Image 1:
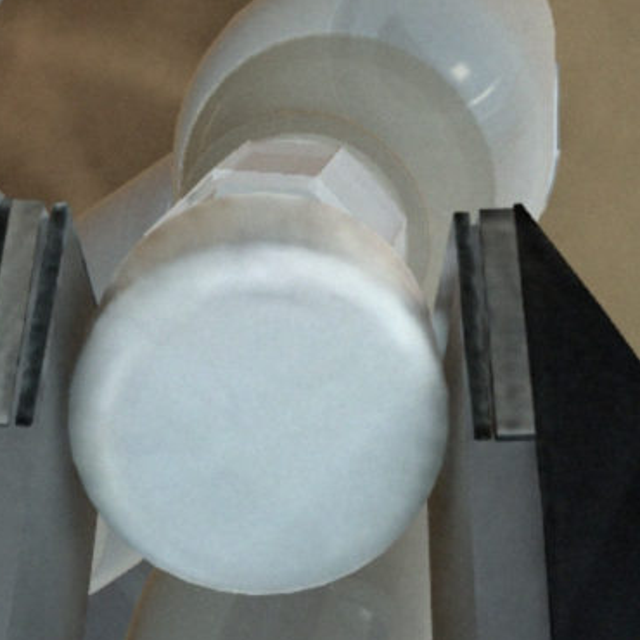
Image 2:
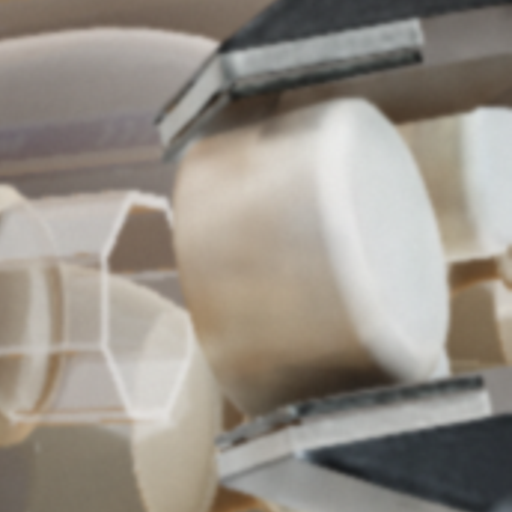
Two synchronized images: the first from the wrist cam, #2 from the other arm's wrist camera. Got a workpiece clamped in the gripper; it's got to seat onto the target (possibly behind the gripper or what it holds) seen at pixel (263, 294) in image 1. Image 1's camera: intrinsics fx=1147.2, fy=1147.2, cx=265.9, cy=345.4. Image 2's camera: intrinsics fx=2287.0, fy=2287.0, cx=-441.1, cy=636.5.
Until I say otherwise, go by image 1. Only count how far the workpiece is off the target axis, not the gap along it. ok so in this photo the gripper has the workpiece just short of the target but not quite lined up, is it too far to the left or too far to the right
too far to the right
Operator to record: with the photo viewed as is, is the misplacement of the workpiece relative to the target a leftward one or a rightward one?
Rightward
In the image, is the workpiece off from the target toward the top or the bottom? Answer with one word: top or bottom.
bottom
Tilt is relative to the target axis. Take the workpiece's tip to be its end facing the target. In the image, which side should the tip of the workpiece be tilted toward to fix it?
Right
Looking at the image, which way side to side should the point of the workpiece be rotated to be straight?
Right
